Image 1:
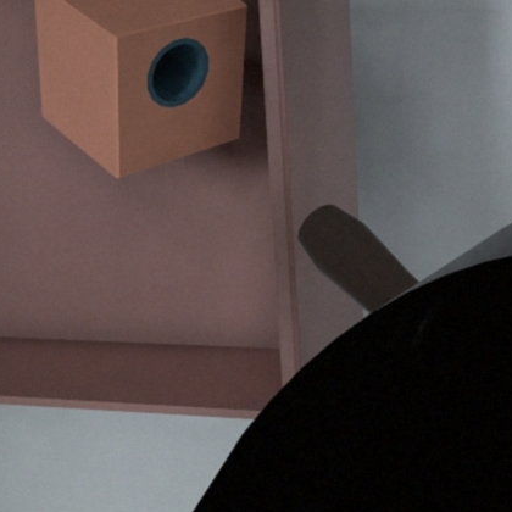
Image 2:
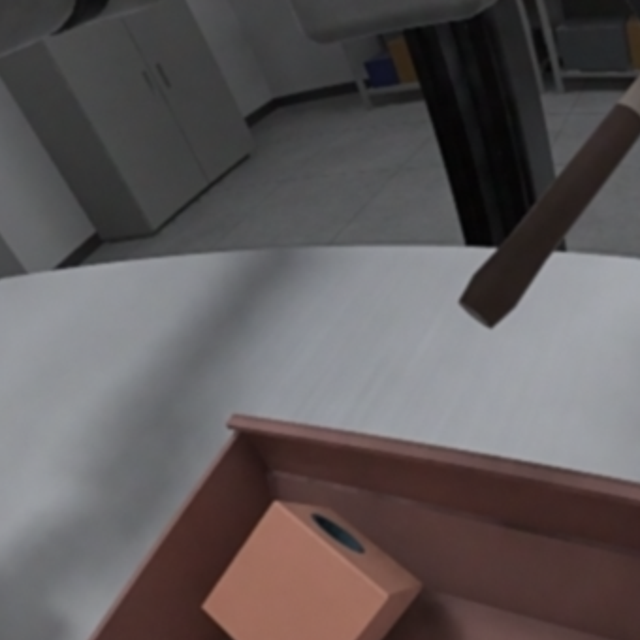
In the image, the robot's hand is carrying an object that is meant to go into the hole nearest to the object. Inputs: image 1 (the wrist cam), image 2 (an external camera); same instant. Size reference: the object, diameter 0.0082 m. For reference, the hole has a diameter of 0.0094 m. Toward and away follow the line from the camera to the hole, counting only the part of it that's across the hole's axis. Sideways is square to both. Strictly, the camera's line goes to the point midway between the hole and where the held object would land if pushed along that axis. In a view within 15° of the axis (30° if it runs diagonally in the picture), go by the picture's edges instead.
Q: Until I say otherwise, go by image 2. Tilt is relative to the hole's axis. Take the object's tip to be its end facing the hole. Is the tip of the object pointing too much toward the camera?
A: No

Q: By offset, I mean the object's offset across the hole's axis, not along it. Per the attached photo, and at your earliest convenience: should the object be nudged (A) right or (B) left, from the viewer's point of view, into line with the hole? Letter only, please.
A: A

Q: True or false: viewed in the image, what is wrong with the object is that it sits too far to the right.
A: False

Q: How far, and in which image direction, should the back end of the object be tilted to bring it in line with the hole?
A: 4° to the left

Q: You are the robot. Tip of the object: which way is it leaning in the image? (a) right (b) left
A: b

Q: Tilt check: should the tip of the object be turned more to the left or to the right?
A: right

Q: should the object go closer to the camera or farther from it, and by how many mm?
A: farther from the camera, 7.8 mm

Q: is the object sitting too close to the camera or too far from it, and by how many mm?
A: too close to the camera, 7.8 mm

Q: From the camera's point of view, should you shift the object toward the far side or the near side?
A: The far side
